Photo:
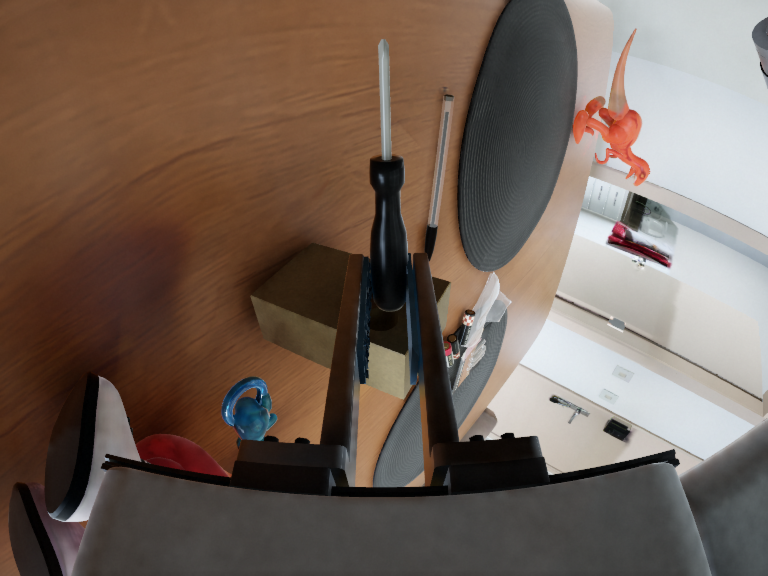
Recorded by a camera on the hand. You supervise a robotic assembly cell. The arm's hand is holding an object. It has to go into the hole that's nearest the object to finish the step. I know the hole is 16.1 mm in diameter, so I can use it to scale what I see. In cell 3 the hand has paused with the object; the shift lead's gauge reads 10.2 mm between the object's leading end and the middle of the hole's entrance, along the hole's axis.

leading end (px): (390, 305)
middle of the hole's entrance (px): (381, 318)
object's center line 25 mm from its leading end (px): (389, 256)
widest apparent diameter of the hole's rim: 35 px
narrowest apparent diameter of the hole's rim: 24 px
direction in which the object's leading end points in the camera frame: [0.03, 0.81, 0.59]
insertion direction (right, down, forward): [0.02, 0.78, 0.63]
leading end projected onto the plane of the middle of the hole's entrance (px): (390, 321)
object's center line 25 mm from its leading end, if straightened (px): (389, 258)

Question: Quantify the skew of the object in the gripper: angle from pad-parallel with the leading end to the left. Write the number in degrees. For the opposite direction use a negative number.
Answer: -1

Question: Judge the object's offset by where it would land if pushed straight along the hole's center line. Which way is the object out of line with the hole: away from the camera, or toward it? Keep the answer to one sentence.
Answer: It is out of line toward the camera.

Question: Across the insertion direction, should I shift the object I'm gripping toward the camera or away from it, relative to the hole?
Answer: I should shift it away from the camera.

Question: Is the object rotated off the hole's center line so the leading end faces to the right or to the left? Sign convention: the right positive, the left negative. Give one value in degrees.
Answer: 0

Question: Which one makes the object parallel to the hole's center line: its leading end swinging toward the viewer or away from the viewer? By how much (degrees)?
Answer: away, 3 deg
